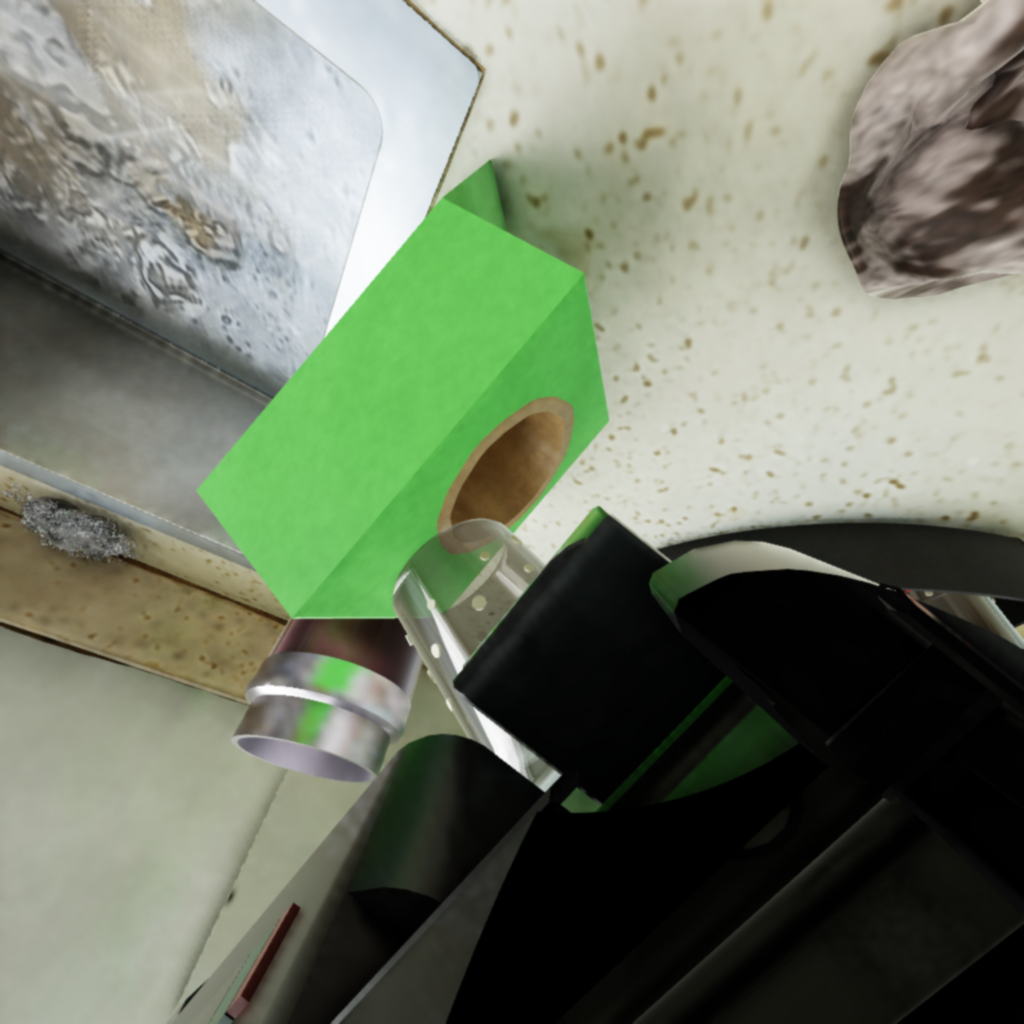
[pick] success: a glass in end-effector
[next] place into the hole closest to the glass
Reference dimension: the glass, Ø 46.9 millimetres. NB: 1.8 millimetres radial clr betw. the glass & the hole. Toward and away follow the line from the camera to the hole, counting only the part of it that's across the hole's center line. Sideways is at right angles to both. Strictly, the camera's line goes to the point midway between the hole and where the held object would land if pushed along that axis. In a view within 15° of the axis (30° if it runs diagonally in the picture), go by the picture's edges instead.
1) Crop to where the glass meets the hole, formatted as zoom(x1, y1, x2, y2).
zoom(140, 220, 700, 780)
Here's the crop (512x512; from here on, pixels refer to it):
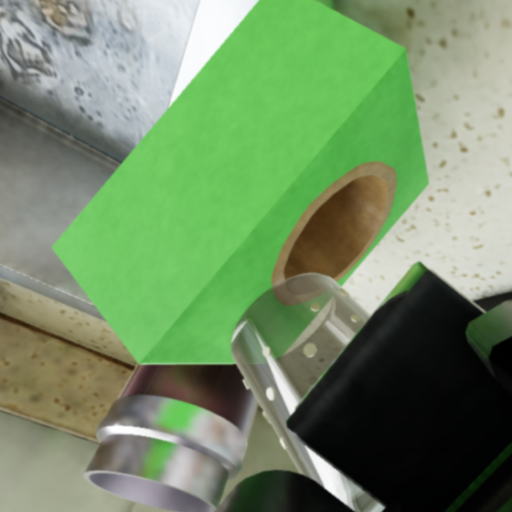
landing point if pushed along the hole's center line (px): (278, 312)
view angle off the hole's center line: 66 deg
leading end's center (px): (286, 320)
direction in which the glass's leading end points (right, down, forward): [-0.60, -0.59, 0.53]
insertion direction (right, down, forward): [-0.71, -0.61, 0.36]
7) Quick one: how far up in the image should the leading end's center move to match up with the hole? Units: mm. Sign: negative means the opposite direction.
+33.2
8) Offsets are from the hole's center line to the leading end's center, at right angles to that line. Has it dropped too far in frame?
Yes
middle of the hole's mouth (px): (339, 238)
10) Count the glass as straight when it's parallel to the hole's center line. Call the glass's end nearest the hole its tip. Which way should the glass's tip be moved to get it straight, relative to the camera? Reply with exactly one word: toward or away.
toward
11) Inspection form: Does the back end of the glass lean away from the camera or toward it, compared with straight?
The back end leans 11° toward the camera.
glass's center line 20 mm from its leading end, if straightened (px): (326, 360)
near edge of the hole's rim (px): (319, 207)
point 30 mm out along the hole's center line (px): (405, 293)
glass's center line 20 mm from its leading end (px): (319, 361)
